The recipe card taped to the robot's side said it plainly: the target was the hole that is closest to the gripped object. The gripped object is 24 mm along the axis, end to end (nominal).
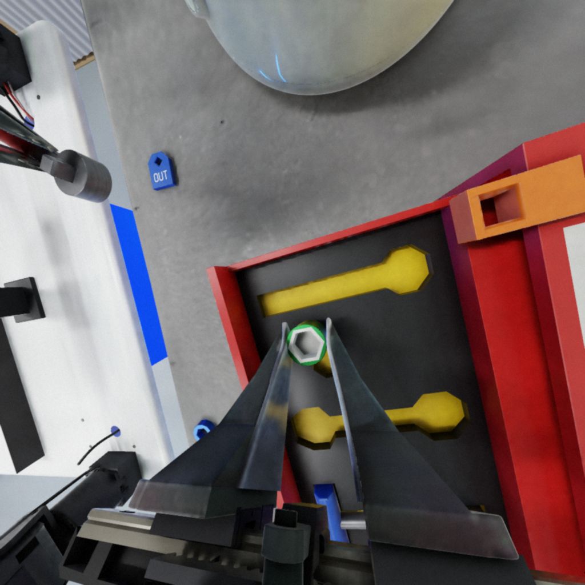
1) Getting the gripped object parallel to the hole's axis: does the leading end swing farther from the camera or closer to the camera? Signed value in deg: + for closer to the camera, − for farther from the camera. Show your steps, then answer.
Leading end at (311, 336)
20 mm back along its center line: (306, 343)
If it were straight, that would be at (307, 348)
The difference has a component of 5.1 px closer to the camera
At about 1.73 px/mm, that's 5.1 / 1.73 = 2.9 mm
Its rear end leans asin(2.9 / 20) = 8° that way, so its leading end points farther from the camera
Final answer: +8
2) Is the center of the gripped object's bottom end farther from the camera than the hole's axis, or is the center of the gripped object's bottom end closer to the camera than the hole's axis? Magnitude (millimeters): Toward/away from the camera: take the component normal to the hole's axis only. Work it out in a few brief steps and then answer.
Leading end at (311, 336), hole at (328, 360)
Gap along the axis ≈ 3.6 mm
Pushed straight in, it lands at (311, 334)
Its miss has a component of 21.9 px closer to the camera
Scale that way ≈ 1.42 px/mm
Offset = 21.9 / 1.42 = 15.4 mm
Final answer: closer, 15.4 mm
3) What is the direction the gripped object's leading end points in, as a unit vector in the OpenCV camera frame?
[0.22, 0.04, 0.98]
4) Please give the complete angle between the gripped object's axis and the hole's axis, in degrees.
9°
